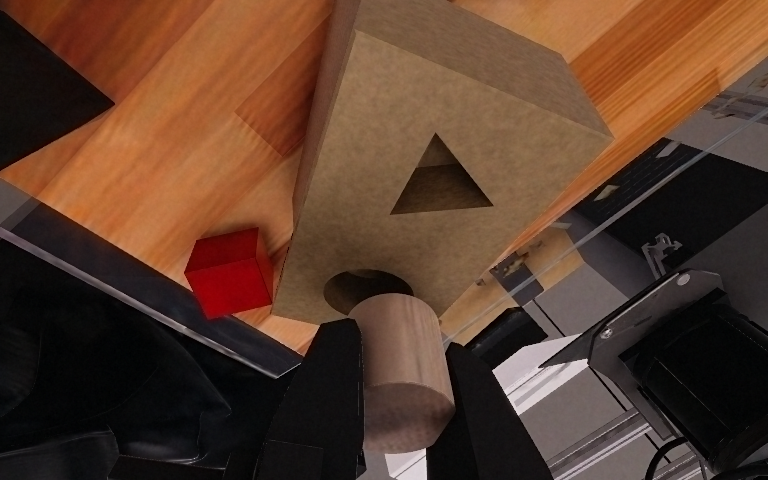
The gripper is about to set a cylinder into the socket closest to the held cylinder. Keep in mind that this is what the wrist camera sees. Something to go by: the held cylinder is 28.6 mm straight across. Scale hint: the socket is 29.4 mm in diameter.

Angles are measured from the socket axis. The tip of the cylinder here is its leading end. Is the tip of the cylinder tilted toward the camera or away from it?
away
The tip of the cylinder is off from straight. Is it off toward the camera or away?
away
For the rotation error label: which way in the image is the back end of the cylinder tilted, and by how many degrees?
Right, 3°
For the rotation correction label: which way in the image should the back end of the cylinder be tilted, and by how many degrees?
Left, 3°
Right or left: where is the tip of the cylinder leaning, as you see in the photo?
left
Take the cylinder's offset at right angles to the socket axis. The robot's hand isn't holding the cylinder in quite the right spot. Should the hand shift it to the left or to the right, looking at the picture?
It should shift it to the left.
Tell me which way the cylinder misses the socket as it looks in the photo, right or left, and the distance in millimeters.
Right, 7.8 millimeters
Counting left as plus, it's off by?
-7.8 mm
